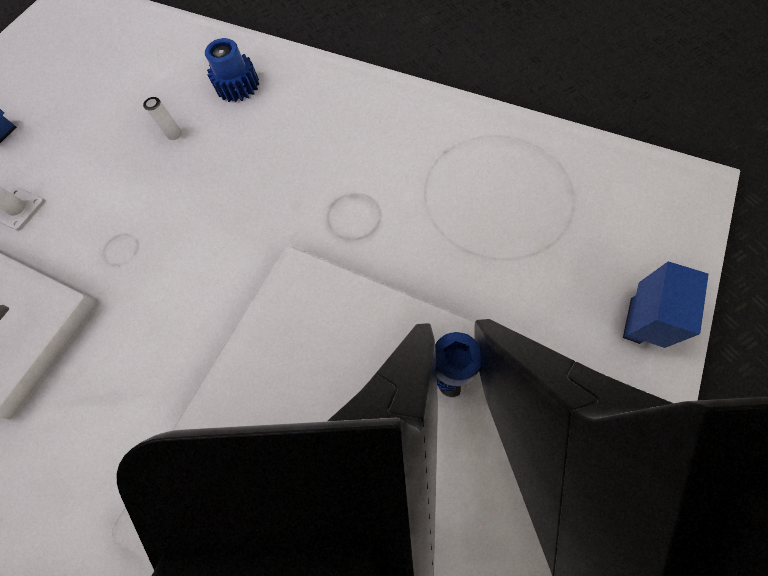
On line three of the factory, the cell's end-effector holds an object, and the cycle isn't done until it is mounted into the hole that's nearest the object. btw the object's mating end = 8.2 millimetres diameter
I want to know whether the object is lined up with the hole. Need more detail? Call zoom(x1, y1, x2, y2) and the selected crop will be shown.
zoom(380, 320, 480, 420)
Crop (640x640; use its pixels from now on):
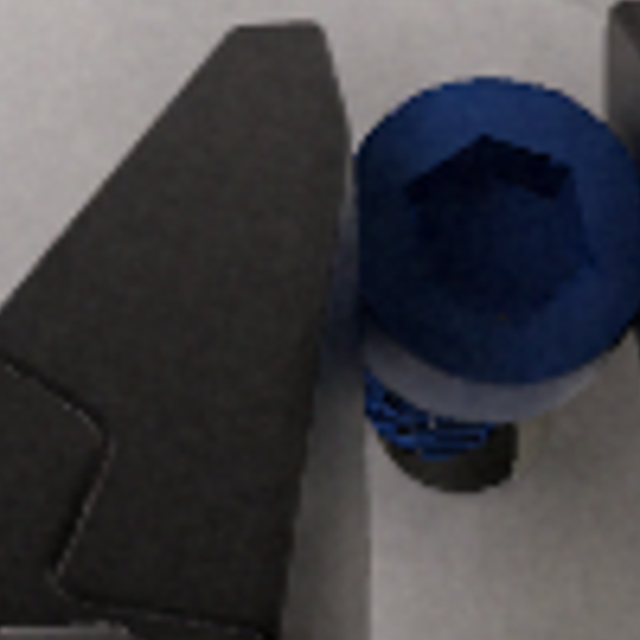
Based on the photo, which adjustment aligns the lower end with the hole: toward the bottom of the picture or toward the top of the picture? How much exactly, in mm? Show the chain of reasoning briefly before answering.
Lower end at x=431, y=375, hole at x=460, y=400
Gap along the axis ≈ 1.5 mm
Pushed straight in, it lands at x=428, y=380
Its miss has a component of 20.4 px toward the top of the picture
Scale that way ≈ 20.16 px/mm
Offset = 20.4 / 20.16 = 1.0 mm
Answer: 1.0 mm down
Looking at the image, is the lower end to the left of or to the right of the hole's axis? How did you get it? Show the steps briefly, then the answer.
Lower end at x=431, y=375, hole at x=460, y=400
Gap along the axis ≈ 1.5 mm
Pushed straight in, it lands at x=428, y=380
Its miss has a component of 30.9 px left
Scale that way ≈ 19.97 px/mm
Offset = 30.9 / 19.97 = 1.5 mm
Answer: left
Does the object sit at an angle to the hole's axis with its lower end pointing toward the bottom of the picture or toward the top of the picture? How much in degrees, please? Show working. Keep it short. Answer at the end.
Lower end at x=431, y=375
20 mm back along its center line: x=476, y=274
If it were straight, that would be at x=472, y=299
The difference has a component of 25.8 px toward the top of the picture
At about 23.41 px/mm, that's 25.8 / 23.41 = 1.1 mm
Its back end leans asin(1.1 / 20) = 3° that way, so its lower end points toward the bottom of the picture
Answer: 3° down
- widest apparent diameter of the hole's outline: 186 px
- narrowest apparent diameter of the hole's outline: 174 px
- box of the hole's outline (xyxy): [370, 310, 551, 492]
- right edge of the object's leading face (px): x=514, y=374
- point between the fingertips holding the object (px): x=448, y=127
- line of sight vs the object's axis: 14°
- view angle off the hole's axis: 10°
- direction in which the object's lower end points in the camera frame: [0.05, 0.42, 0.91]
